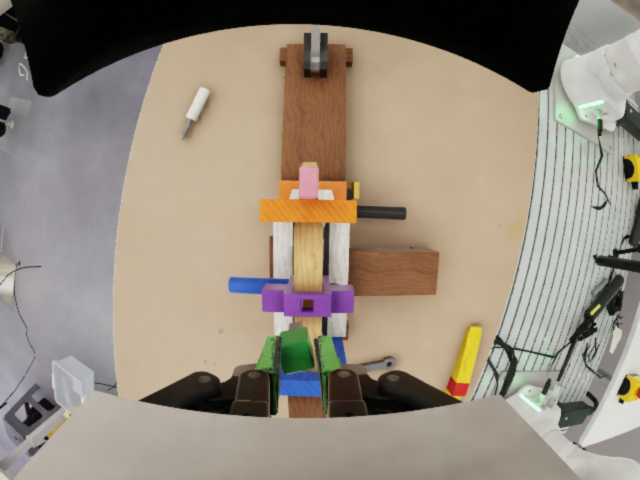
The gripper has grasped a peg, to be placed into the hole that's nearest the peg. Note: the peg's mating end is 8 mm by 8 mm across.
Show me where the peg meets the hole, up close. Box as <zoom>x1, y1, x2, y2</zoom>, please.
<zoom>260, 270, 360, 370</zoom>
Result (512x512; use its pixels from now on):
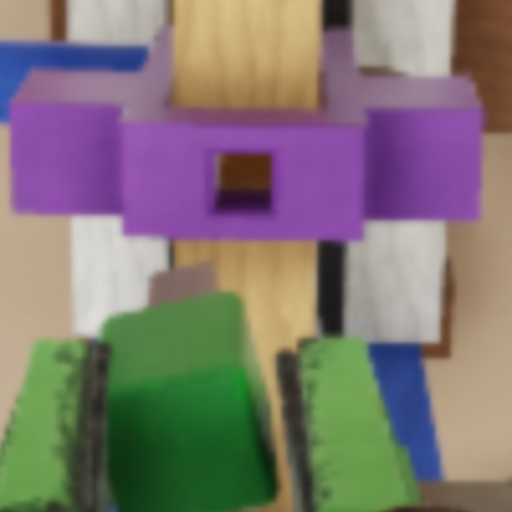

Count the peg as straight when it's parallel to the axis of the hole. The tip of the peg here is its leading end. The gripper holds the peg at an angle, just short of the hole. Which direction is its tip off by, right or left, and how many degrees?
Left, 2.6 degrees

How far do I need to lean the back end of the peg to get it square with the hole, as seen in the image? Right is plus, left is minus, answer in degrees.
-2.6°

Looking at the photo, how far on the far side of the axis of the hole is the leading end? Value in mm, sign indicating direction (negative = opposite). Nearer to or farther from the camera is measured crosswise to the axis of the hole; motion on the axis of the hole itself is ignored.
3.8

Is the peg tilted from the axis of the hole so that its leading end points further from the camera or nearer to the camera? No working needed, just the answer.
Further

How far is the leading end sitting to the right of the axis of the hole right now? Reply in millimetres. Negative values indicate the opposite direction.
-4.9

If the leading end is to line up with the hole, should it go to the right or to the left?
Right

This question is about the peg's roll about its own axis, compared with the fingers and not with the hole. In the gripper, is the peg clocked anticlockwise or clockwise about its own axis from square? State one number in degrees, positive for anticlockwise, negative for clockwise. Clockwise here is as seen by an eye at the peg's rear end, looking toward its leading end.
14.1

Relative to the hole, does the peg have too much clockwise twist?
No.

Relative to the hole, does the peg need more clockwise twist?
Yes.
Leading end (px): [189, 283]
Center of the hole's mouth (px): [242, 183]
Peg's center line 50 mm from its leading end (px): [182, 448]
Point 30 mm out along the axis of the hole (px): [233, 255]
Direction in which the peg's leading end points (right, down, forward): [-0.06, -0.04, 1.00]
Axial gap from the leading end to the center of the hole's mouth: 32.4 mm
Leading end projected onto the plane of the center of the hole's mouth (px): [205, 202]
